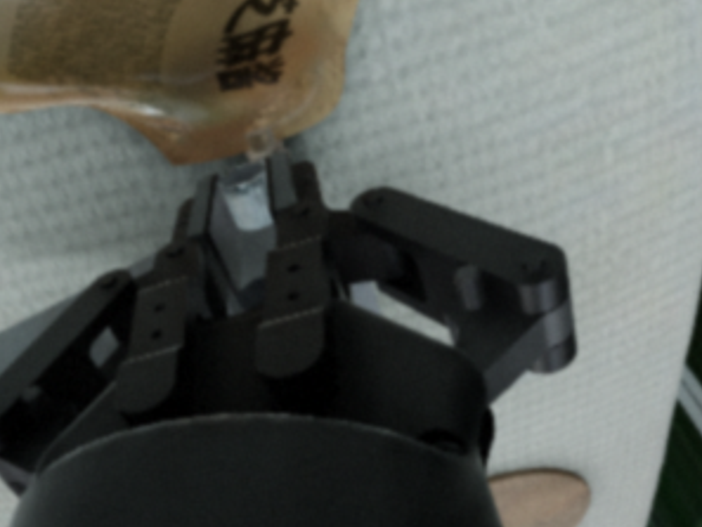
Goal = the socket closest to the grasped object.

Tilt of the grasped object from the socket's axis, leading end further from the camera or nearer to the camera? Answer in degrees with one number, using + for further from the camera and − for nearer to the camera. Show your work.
Leading end at (261, 218)
10 mm back along its center line: (249, 190)
If it were straight, that would be at (250, 192)
The difference has a component of 1.9 px further from the camera
At about 1.62 px/mm, that's 1.9 / 1.62 = 1.2 mm
Its tail end leans asin(1.2 / 10) = 7° that way, so its leading end points nearer to the camera
=> -7
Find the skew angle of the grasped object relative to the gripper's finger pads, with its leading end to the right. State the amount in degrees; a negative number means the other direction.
0
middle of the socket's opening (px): (261, 293)
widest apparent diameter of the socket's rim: 52 px
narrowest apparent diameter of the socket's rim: 31 px
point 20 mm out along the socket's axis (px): (241, 247)
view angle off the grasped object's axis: 65 degrees
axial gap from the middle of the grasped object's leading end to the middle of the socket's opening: 26.9 mm
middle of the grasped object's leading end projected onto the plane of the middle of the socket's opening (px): (287, 282)
